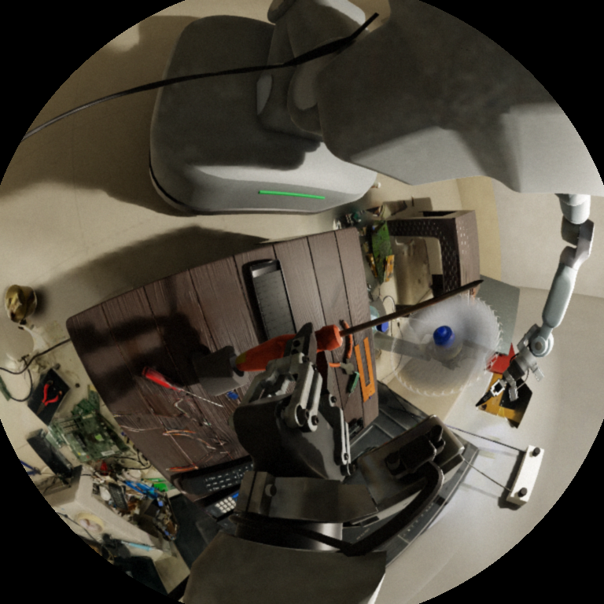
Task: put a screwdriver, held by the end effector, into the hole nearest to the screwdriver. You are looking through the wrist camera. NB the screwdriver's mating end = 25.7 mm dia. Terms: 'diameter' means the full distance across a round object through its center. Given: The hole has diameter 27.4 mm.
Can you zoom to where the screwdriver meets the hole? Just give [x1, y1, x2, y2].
[200, 320, 300, 420]
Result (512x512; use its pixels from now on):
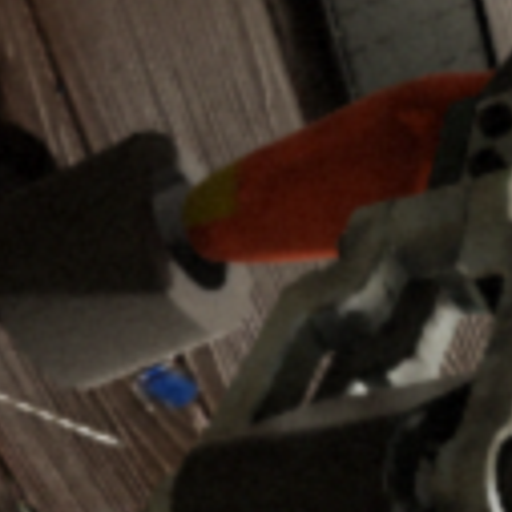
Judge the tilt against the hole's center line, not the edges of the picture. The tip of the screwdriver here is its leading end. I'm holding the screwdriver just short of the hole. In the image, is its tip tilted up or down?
Up
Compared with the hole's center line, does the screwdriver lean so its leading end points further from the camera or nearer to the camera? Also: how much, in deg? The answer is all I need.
12° further
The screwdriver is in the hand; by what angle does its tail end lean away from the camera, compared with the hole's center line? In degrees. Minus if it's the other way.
-12
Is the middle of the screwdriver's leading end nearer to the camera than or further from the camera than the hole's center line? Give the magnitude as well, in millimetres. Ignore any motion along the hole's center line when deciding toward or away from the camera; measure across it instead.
1.7 mm nearer
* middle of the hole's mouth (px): (191, 229)
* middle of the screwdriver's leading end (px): (198, 225)
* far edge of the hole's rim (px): (215, 218)
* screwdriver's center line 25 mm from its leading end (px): (298, 198)
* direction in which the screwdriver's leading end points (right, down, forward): [-0.90, 0.34, 0.27]
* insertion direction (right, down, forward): [-0.90, 0.44, 0.06]
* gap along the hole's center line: 2.7 mm
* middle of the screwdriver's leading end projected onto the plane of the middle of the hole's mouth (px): (187, 230)
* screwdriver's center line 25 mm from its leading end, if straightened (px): (302, 178)
